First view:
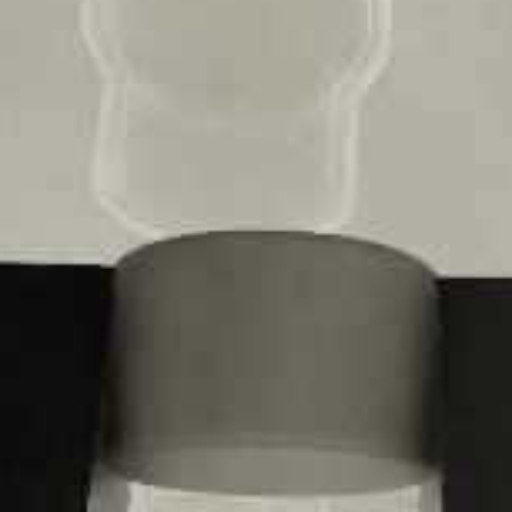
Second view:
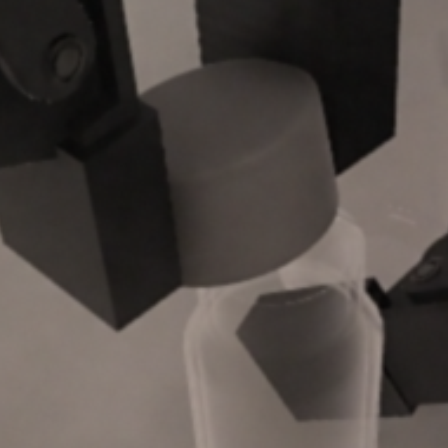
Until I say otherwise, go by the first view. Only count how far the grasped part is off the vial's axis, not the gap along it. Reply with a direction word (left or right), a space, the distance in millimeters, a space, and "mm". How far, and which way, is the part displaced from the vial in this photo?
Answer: right 3 mm
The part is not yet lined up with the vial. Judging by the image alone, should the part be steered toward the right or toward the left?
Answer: Toward the left
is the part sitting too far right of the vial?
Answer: yes
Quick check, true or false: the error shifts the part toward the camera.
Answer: False
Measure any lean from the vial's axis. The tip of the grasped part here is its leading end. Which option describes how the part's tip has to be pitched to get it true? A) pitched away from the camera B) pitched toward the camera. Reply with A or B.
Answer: A
